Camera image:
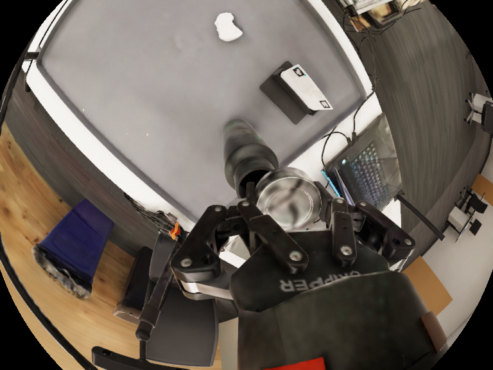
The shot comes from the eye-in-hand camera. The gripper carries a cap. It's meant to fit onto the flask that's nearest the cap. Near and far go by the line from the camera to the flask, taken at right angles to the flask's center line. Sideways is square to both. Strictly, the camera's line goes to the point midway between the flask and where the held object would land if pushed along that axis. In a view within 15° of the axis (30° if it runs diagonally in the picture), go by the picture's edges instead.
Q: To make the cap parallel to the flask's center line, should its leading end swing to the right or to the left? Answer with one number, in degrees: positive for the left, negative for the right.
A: 6
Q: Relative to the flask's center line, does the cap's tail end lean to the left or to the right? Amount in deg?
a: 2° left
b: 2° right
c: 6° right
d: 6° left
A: d
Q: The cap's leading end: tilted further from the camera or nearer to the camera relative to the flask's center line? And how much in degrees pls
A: further, 7°
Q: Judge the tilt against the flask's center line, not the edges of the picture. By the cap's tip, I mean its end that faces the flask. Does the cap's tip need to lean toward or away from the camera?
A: It needs to lean toward the camera.
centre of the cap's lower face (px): [284, 196]
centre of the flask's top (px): [259, 188]
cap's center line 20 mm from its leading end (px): [289, 207]
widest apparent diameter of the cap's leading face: 62 px
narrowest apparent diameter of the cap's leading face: 53 px
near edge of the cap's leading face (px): [273, 169]
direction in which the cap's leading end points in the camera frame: [0.01, -0.43, 0.90]
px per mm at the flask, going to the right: 1.0
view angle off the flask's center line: 33°
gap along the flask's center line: 28.9 mm
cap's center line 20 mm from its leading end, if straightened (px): [292, 209]
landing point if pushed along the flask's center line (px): [276, 181]
